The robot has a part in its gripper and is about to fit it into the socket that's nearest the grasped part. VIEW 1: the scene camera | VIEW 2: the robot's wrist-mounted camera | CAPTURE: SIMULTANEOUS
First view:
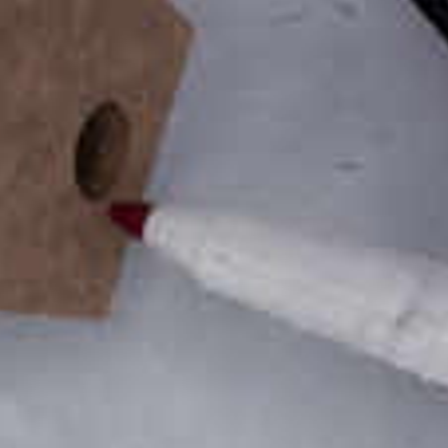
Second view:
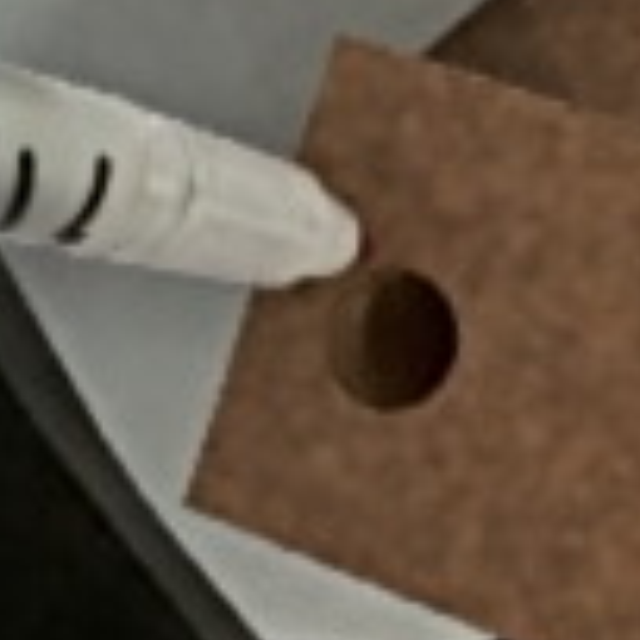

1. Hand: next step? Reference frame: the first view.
Shift the part 5.3 mm up in the image and 3.1 mm closer to the camera. Then slide it straight in.
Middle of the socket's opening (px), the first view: (103, 153)
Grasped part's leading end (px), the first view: (110, 210)
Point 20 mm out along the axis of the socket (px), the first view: (271, 199)
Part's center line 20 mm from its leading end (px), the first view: (266, 264)
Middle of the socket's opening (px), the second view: (390, 338)
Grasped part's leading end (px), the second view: (365, 248)
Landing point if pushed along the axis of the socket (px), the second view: (371, 250)
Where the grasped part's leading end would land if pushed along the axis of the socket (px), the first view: (104, 208)
